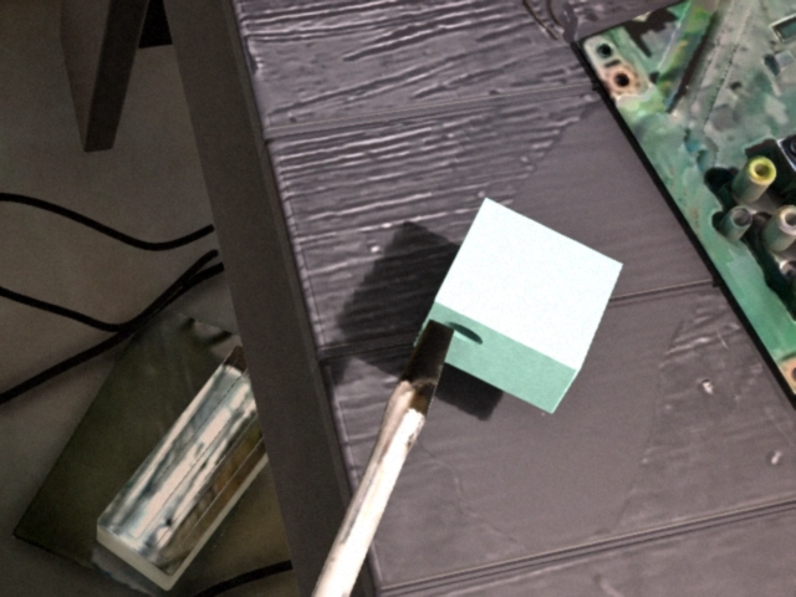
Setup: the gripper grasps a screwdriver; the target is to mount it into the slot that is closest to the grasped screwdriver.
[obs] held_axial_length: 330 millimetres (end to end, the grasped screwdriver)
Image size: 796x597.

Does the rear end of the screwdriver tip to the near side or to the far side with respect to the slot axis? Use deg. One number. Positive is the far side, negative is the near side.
6.0
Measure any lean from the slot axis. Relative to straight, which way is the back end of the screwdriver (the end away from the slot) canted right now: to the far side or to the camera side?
Far side
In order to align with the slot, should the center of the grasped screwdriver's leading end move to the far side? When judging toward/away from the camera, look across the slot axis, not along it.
Yes
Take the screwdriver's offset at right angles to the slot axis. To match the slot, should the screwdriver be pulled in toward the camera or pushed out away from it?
Pushed out
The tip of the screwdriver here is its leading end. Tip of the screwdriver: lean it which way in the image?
Right
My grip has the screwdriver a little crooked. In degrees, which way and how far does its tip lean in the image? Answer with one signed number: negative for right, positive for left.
3.2°
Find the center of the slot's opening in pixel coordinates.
(463, 333)
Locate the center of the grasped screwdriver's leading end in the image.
(441, 324)
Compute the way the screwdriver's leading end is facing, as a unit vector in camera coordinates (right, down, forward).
[0.33, -0.77, 0.55]
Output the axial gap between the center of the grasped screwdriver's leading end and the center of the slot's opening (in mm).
3.0 mm
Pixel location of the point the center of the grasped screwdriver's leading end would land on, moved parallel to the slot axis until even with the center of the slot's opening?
(446, 315)
